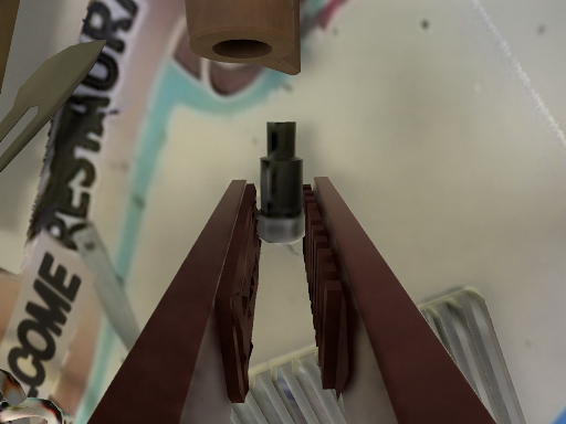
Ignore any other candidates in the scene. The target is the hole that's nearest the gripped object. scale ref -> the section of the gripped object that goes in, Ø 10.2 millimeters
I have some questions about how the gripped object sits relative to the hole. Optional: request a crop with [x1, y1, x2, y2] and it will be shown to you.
[150, 0, 470, 320]
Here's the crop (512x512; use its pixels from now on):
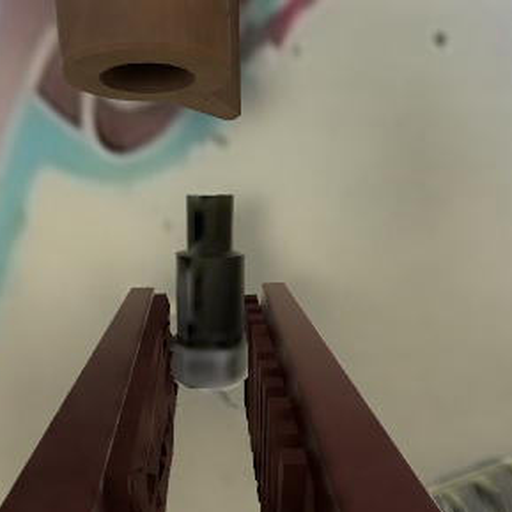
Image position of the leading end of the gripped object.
(210, 194)
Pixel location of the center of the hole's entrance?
(147, 79)
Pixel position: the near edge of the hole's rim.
(143, 62)
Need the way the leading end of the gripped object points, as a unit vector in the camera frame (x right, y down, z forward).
[0.00, -0.95, -0.32]
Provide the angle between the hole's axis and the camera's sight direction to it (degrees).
74 degrees
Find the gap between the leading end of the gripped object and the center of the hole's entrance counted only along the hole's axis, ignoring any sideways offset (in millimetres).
14.4 mm
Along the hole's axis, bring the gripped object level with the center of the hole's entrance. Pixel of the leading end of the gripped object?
(206, 82)
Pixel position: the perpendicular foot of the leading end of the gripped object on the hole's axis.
(154, 195)
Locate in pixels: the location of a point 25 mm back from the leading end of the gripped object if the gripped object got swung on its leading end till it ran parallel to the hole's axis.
(215, 365)
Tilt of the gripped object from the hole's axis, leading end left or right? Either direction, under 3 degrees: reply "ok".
ok
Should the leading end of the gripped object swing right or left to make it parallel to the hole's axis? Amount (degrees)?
left, 1 degree
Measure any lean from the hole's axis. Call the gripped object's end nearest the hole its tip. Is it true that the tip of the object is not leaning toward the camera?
No
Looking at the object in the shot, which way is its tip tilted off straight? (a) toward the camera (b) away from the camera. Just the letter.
a
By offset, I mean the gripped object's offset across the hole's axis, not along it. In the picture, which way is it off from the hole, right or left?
right
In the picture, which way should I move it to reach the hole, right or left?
left
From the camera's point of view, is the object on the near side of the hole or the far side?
The far side.
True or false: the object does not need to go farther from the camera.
True
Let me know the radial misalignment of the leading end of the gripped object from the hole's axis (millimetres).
7.8 mm
